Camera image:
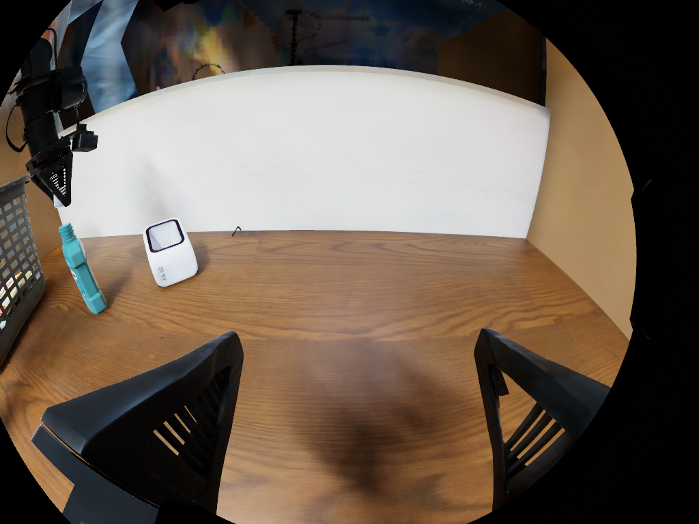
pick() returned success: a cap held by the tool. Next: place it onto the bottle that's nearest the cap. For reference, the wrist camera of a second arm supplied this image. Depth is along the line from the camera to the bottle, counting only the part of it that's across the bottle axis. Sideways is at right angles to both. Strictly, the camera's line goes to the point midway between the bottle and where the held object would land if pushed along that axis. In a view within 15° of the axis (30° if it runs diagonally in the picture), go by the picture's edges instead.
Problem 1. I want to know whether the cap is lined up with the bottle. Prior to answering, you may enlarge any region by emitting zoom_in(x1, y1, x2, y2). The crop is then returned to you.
zoom_in(30, 150, 130, 250)
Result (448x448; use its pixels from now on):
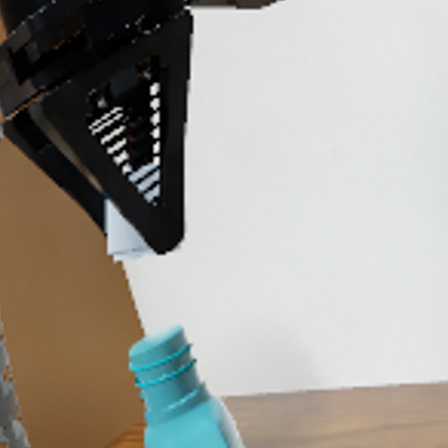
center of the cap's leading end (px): (147, 255)
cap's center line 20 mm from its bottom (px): (144, 201)
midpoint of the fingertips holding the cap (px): (154, 243)
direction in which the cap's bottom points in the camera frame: [-0.06, 0.96, 0.27]
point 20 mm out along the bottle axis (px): (140, 287)
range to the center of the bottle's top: 53.3 cm
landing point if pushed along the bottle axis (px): (168, 329)
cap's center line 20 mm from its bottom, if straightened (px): (134, 204)
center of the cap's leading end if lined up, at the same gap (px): (133, 262)

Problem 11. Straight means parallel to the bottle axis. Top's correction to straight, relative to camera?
6° toward the camera.

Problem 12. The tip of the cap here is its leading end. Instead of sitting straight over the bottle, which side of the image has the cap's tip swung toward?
Left

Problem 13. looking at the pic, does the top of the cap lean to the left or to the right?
right

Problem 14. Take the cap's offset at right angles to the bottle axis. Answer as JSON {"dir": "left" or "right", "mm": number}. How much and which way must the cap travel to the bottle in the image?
{"dir": "left", "mm": 6}

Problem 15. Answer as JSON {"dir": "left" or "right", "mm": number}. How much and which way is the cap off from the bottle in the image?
{"dir": "right", "mm": 6}

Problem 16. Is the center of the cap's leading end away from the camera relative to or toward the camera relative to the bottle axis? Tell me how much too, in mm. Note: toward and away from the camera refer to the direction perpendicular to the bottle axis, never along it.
Hard to tell from this view: somewhere between 24 mm toward and 5 mm away. A closer look or another angle would help.
